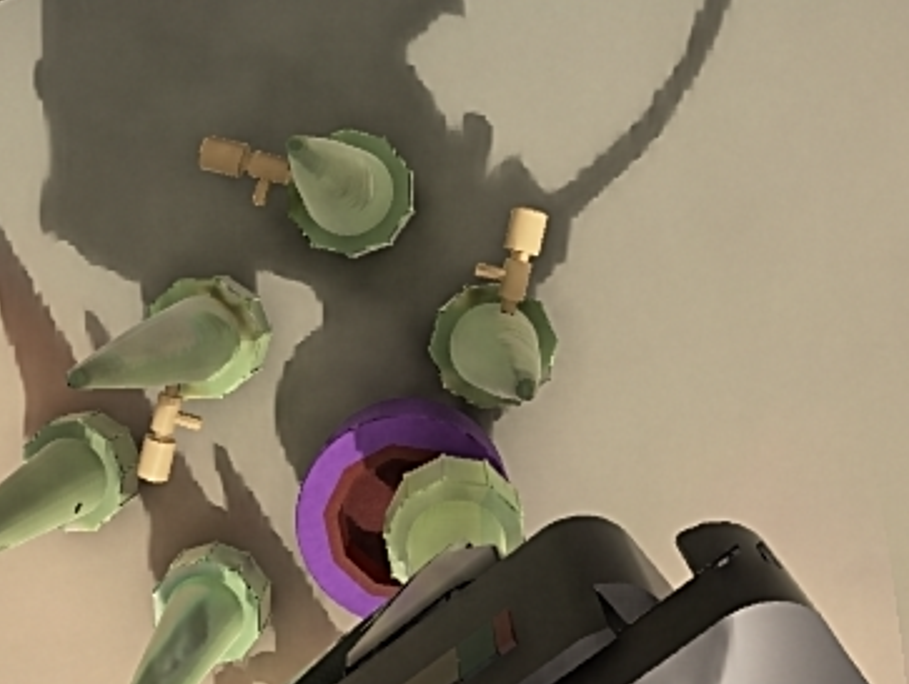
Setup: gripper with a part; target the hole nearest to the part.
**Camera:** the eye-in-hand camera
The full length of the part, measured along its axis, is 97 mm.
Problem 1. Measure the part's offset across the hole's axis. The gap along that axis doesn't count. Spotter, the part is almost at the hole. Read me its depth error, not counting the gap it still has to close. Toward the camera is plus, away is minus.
+3 mm

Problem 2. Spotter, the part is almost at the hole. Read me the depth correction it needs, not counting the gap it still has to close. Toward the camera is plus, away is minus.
-3 mm

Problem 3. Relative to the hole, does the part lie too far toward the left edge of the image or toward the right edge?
It lies too far toward the right edge.

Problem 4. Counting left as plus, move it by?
12 mm

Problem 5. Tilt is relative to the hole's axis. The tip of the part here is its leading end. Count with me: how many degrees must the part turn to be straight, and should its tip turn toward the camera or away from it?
7 degrees, away from the camera.
